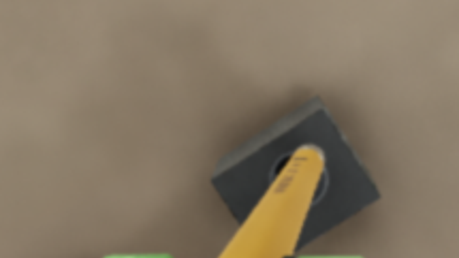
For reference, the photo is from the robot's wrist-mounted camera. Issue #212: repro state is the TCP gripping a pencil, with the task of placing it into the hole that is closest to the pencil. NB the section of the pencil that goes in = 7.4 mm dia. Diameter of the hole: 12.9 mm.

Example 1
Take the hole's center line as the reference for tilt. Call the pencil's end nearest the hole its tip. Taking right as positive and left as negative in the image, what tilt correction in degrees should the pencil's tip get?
-3.9°
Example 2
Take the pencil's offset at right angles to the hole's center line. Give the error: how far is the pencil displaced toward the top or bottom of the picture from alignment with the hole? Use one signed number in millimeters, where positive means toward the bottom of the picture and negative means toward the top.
-6.0 mm
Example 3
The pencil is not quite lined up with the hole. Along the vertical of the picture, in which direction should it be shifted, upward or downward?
Downward
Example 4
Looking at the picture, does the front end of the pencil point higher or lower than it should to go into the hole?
lower
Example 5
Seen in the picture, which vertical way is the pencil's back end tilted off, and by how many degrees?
Up, 3.6°
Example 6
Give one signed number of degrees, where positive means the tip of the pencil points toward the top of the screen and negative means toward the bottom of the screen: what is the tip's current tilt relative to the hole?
-3.6
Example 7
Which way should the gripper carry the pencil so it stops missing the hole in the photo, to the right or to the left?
It should carry it to the left.
